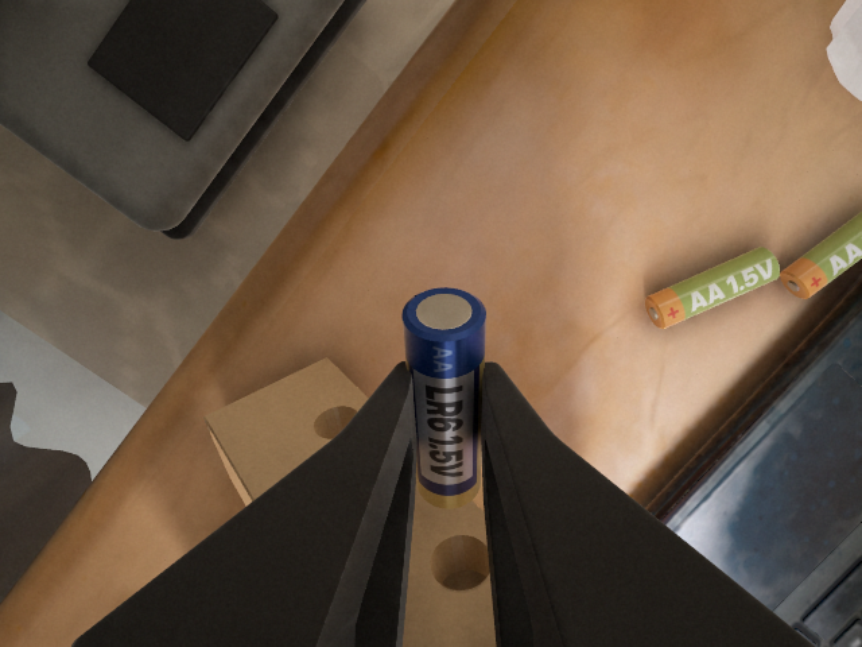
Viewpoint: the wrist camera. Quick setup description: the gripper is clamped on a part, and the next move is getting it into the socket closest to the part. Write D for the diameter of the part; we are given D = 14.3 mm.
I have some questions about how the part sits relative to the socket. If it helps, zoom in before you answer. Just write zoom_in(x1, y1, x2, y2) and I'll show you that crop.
zoom_in(240, 187, 700, 647)
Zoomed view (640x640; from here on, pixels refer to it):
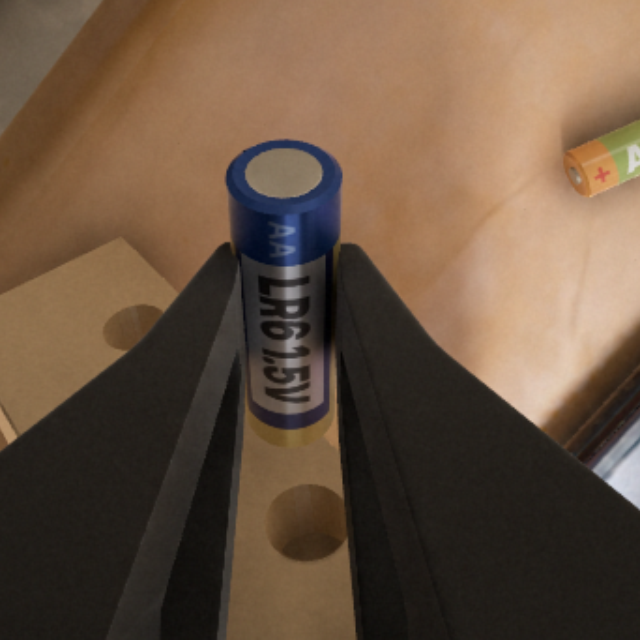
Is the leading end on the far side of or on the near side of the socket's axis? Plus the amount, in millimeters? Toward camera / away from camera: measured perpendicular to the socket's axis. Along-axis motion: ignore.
Far side, 3 mm
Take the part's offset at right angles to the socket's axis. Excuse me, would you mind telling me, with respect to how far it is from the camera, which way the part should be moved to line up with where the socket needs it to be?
Nearer the camera
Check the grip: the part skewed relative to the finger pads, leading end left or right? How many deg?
Right, 0.2 degrees
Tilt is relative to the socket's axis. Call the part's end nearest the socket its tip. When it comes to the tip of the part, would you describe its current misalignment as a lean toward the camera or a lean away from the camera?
Away
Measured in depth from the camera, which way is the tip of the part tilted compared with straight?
Away from the camera
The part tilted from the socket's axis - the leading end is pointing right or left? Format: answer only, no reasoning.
Left
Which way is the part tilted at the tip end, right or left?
Left
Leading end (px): (290, 412)
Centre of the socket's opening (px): (307, 521)
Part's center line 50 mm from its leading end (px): (283, 174)
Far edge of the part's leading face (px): (285, 375)
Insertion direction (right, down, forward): [0.12, 0.82, 0.56]
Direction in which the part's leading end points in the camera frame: [0.04, 0.76, 0.65]
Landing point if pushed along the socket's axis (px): (304, 506)
